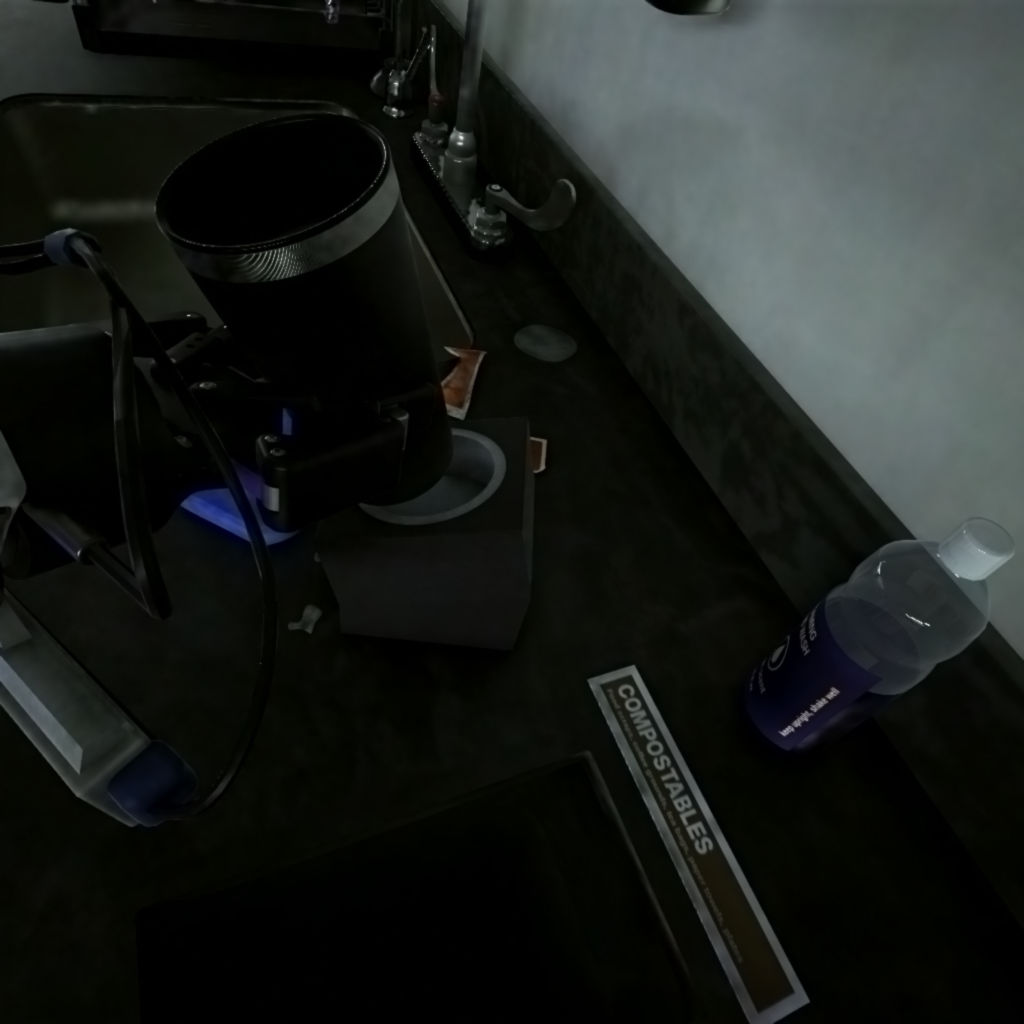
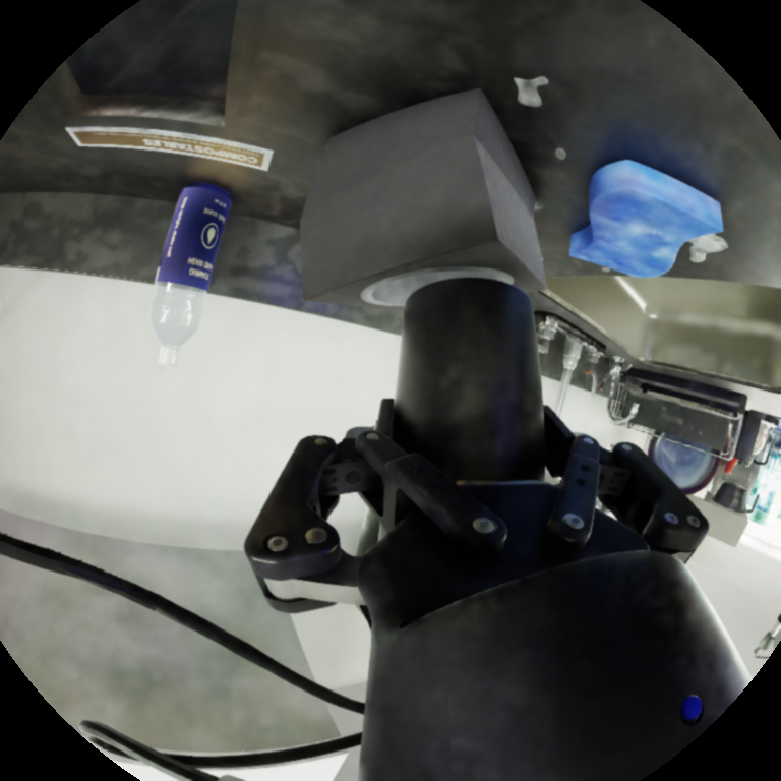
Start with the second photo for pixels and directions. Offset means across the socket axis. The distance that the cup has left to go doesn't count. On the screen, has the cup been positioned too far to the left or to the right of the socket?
It has been positioned too far to the right.
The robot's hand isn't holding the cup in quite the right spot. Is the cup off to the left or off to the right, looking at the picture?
It's off to the right.
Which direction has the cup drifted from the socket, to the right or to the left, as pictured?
It has drifted to the right.
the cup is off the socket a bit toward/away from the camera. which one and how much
toward, 7 mm
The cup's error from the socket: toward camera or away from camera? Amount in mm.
Toward camera, 7 mm.
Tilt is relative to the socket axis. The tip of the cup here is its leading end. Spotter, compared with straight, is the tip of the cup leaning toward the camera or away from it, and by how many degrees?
Away from the camera, 13.6°
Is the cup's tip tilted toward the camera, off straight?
No.
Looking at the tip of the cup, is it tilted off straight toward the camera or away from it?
Away
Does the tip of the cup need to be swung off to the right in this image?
No.
